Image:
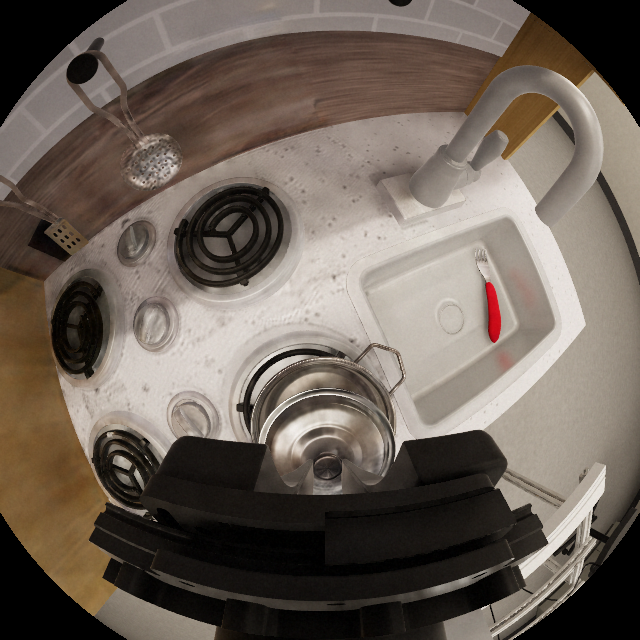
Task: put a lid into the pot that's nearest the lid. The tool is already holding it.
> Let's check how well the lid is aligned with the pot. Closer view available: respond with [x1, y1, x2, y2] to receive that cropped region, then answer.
[250, 290, 560, 600]
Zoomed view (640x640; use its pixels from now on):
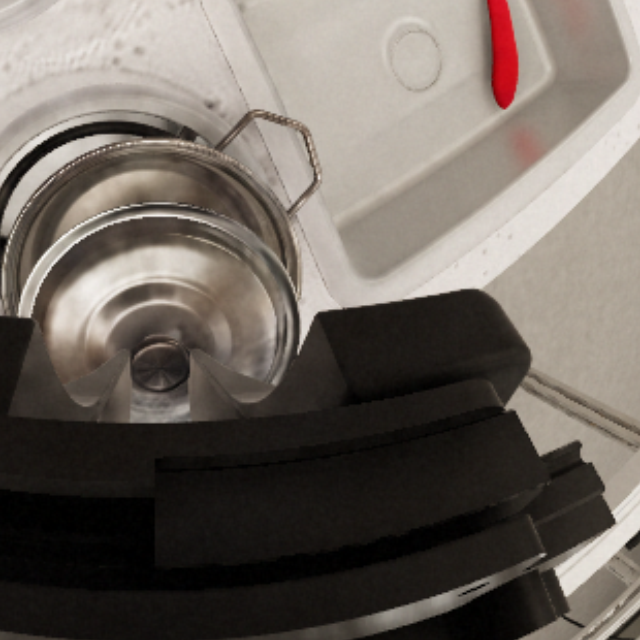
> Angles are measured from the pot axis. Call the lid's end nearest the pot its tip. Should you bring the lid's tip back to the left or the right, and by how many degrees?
The left, 4°
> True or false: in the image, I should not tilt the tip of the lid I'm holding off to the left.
False
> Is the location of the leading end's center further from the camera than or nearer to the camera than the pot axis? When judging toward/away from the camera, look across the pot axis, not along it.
further
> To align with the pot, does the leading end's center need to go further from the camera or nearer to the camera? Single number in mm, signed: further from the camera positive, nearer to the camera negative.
-14.8
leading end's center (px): (159, 339)
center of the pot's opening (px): (154, 290)
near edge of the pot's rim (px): (123, 147)
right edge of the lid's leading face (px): (298, 306)
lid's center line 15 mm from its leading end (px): (159, 358)
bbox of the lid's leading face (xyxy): [17, 201, 300, 452]
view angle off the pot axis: 18°
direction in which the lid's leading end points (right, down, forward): [0.02, 0.12, 0.99]
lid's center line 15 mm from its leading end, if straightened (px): (163, 358)
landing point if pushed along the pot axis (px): (157, 332)
